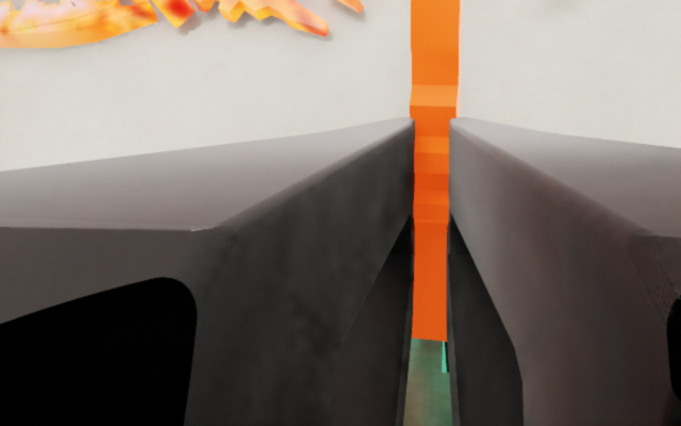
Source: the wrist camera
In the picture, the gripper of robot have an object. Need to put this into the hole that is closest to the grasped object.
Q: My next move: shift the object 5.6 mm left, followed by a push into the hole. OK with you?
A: Not yet. That move goes the wrong way. Tilt the object's tail end 4 degrees left, pivoting on its leading end. Twist it 6 degrees counterclockwise, as seen from its tail end. Shift the object 5.6 mm right. Then guide it straight in.
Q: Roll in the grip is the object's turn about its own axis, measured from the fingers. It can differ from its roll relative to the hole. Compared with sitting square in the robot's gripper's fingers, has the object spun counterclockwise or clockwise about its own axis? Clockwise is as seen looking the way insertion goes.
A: clockwise
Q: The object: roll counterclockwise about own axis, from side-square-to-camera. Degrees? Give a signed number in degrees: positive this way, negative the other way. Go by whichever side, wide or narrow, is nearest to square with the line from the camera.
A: -7
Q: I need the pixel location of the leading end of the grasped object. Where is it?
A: (431, 336)
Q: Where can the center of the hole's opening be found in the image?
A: (473, 346)
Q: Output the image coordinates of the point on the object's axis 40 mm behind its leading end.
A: (435, 42)
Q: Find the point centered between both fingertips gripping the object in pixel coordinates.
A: (431, 166)
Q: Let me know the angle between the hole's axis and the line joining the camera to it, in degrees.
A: 55 degrees
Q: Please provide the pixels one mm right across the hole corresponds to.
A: 7.4
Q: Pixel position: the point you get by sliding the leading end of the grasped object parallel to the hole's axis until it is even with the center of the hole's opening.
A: (432, 347)
